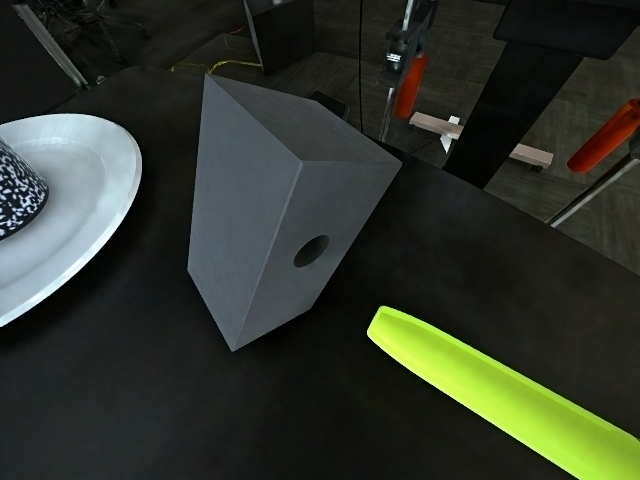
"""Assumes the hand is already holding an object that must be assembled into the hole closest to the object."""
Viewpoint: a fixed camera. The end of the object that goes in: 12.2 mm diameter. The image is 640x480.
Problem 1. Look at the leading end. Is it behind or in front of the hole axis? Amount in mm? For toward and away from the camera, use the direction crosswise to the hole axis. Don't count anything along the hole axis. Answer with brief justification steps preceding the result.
Leading end at (373, 319), hole at (311, 251)
Gap along the axis ≈ 28.2 mm
Pushed straight in, it lands at (309, 246)
Its miss has a component of 5.7 px toward the viewer
Scale that way ≈ 1.31 px/mm
Offset = 5.7 / 1.31 = 4.4 mm
Final answer: in front, 4.4 mm
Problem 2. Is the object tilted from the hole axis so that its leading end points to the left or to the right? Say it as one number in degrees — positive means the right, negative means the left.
-19
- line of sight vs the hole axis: 66°
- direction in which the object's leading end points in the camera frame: [-0.83, -0.43, 0.35]
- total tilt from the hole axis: 19°
